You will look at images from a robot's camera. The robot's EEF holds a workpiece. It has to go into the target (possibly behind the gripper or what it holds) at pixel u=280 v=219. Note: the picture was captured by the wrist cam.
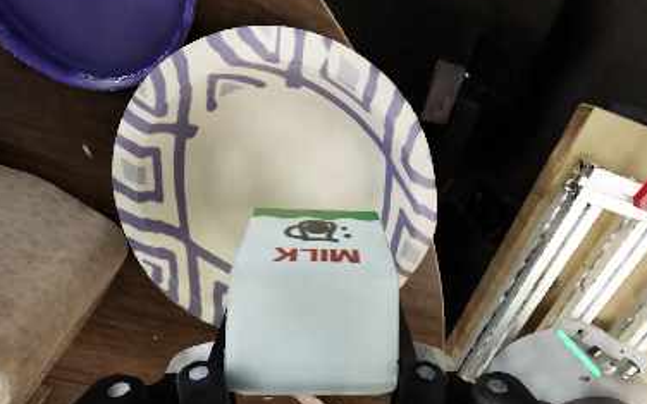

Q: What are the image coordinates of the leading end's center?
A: (315, 262)
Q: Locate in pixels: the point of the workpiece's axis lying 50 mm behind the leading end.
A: (315, 331)
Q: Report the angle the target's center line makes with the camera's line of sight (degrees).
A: 22°
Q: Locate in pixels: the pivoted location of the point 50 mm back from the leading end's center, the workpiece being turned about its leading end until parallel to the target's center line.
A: (315, 330)
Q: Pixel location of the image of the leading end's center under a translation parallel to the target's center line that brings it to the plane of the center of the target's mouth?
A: (315, 237)
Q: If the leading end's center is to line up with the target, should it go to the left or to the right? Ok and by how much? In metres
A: left, 0.0178 m
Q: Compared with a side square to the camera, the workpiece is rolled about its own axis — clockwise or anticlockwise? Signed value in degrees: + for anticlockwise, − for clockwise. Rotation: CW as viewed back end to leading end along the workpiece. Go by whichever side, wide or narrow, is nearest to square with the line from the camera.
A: -1
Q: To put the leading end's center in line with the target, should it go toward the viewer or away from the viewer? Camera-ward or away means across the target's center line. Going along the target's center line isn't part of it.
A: toward
